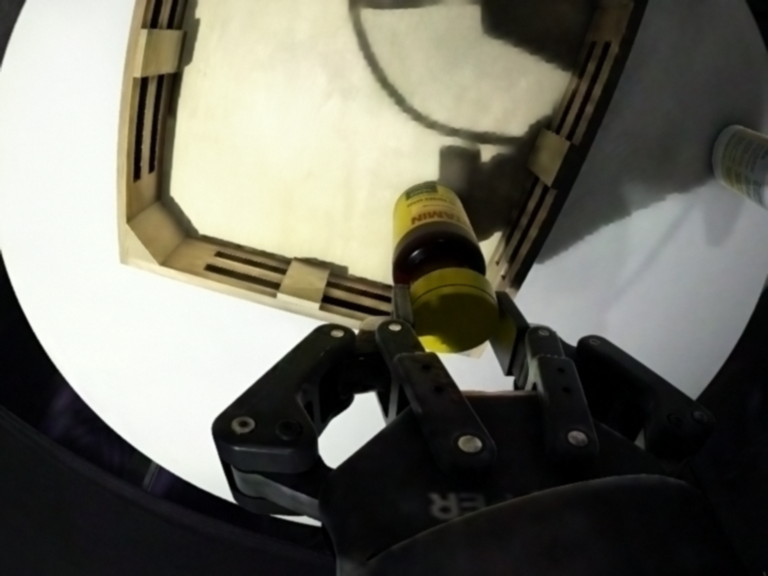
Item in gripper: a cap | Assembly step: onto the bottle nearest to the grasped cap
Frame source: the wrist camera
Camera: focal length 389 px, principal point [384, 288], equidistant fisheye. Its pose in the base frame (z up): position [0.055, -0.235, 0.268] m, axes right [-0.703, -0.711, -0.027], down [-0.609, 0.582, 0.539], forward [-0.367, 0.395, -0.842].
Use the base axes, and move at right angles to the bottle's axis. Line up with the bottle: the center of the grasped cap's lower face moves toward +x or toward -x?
-x
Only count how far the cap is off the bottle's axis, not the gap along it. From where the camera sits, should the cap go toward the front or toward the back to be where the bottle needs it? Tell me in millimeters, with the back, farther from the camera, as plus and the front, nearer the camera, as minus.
+7.9 mm
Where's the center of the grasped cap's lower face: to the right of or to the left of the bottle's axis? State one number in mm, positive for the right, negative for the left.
2.7
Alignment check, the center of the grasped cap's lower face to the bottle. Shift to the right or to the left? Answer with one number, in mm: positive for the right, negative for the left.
-2.7
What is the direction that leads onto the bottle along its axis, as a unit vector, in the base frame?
[0.00, 0.00, -1.00]
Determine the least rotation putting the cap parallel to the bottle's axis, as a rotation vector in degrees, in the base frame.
[7, 8, 0]
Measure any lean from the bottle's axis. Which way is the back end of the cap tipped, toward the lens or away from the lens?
Away from the lens
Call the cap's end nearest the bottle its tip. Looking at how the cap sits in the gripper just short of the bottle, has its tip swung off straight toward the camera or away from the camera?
Its tip has swung 10° toward the camera.
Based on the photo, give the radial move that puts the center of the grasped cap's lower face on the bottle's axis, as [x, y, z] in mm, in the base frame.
[-5.4, 6.3, 0.0]
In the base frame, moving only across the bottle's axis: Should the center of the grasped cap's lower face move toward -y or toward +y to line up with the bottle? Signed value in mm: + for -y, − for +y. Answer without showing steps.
-6.3
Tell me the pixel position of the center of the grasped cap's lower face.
[450, 301]
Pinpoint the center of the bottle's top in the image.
[443, 296]
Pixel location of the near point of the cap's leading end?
[443, 267]
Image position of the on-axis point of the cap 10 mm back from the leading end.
[452, 318]
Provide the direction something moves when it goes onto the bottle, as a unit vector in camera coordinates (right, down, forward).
[0.03, -0.54, 0.84]
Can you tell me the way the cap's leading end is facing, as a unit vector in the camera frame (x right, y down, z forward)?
[0.03, -0.69, 0.73]
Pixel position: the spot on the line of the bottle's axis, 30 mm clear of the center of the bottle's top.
[450, 335]
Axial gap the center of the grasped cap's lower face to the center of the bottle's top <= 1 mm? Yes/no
no
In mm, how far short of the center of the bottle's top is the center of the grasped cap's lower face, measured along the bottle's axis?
16.5 mm
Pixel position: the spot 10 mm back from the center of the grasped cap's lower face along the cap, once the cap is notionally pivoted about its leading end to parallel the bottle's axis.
[453, 315]
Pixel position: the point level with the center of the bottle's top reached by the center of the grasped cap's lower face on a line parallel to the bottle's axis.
[446, 282]
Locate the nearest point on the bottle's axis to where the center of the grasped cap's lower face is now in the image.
[447, 316]
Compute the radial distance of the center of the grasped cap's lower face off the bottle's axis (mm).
8.3
